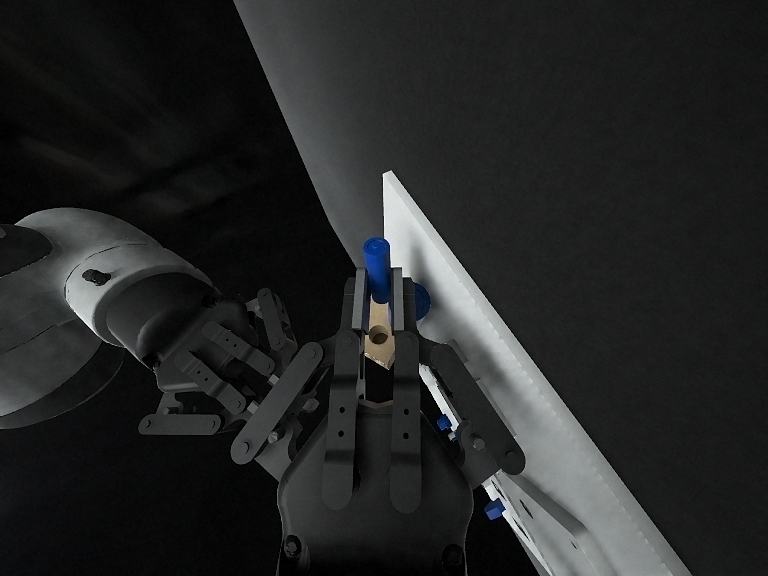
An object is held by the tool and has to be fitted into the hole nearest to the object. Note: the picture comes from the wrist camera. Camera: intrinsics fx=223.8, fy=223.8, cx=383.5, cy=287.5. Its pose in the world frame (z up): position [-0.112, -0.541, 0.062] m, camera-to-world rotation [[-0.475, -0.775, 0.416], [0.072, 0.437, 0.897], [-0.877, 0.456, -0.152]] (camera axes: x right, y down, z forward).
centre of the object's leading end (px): (381, 296)
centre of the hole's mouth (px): (378, 334)
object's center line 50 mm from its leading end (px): (376, 245)
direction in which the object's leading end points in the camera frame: [0.05, 0.56, 0.83]
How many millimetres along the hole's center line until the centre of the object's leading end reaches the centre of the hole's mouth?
Hard to tell from this far: about 64 to 88 mm. A closer look would help.
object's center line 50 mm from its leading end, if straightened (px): (373, 256)
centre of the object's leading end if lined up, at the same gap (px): (368, 307)
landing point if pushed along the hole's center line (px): (387, 326)
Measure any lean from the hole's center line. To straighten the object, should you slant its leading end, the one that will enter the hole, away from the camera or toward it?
away
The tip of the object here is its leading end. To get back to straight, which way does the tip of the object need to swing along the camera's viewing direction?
Away from the camera
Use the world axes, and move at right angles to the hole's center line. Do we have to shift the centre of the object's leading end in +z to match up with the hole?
yes
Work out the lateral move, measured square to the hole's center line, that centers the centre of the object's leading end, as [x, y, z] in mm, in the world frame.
[-2.6, 0.0, 12.3]
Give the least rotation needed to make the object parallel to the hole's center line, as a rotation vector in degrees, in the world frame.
[-5, 0, -7]
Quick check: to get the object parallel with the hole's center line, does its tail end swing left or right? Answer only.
left
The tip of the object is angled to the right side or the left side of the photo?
It is angled to the left side.
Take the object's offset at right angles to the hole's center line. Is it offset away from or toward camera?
Away
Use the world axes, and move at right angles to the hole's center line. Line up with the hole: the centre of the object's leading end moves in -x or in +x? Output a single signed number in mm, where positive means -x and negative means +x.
+3
